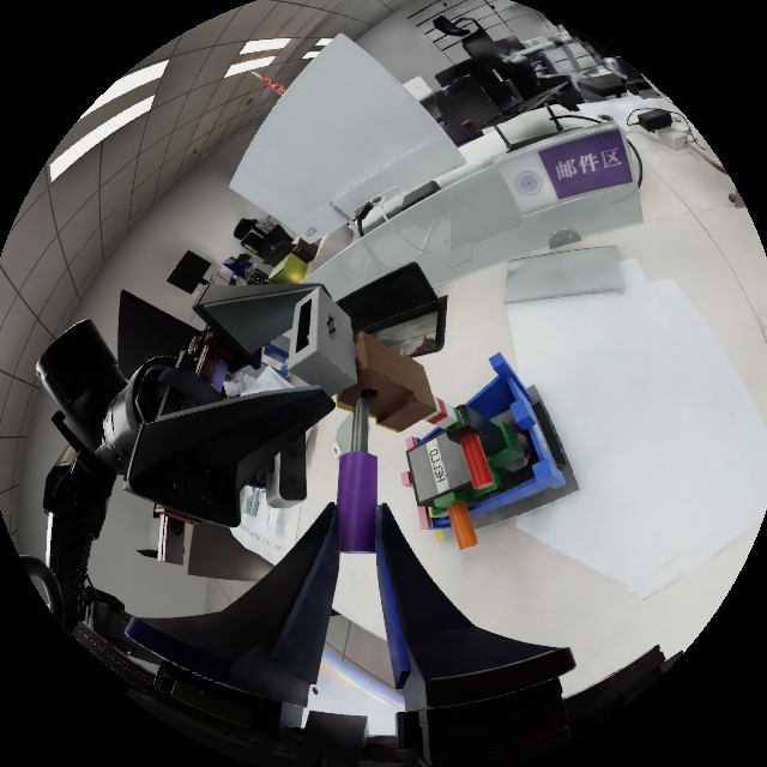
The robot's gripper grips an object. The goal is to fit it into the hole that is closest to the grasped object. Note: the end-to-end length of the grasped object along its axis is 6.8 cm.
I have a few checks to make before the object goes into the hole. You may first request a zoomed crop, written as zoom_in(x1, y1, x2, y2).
zoom_in(300, 370, 420, 490)
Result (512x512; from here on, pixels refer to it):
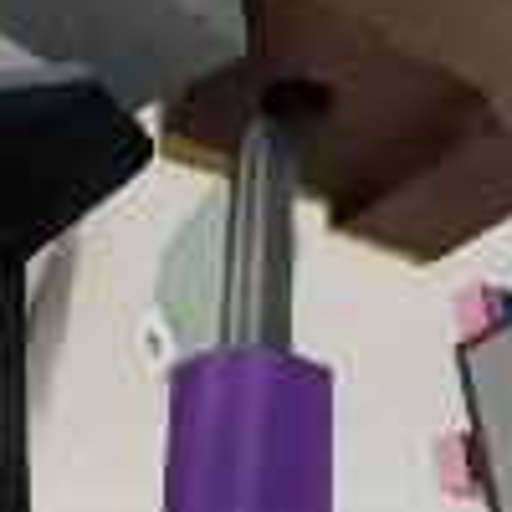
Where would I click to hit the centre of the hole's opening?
(293, 102)
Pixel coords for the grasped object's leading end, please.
(265, 124)
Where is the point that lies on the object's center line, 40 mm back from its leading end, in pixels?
(250, 477)
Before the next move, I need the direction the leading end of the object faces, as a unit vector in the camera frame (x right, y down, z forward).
[-0.01, -0.78, 0.63]
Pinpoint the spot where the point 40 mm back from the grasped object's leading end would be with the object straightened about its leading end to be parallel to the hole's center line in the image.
(313, 474)
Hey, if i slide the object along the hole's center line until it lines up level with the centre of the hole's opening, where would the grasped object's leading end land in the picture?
(262, 105)
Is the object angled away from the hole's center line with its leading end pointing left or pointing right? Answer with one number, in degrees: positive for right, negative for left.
8
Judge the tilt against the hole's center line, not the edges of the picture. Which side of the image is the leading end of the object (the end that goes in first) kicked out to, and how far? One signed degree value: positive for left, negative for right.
-8°
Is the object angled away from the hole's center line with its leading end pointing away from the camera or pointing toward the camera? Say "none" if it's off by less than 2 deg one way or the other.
none
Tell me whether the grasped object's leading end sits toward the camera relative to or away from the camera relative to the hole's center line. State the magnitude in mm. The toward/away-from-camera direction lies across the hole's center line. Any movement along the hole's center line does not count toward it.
toward, 0.3 mm
